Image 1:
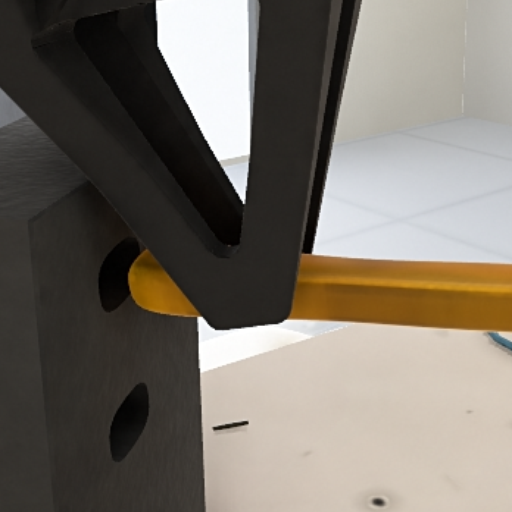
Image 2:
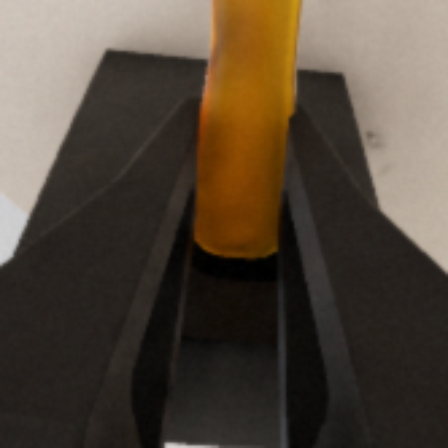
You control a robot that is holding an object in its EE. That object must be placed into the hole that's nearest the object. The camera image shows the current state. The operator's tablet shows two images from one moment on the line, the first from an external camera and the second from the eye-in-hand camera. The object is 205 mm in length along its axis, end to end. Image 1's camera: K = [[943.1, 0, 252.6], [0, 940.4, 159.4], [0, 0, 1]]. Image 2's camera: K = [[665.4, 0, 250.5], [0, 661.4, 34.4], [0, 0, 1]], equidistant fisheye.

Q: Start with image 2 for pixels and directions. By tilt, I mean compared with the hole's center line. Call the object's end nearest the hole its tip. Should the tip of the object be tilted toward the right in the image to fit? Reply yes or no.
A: no

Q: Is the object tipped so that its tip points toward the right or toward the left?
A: Its tip points toward the right.

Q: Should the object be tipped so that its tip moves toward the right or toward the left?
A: Its tip should move toward the left.
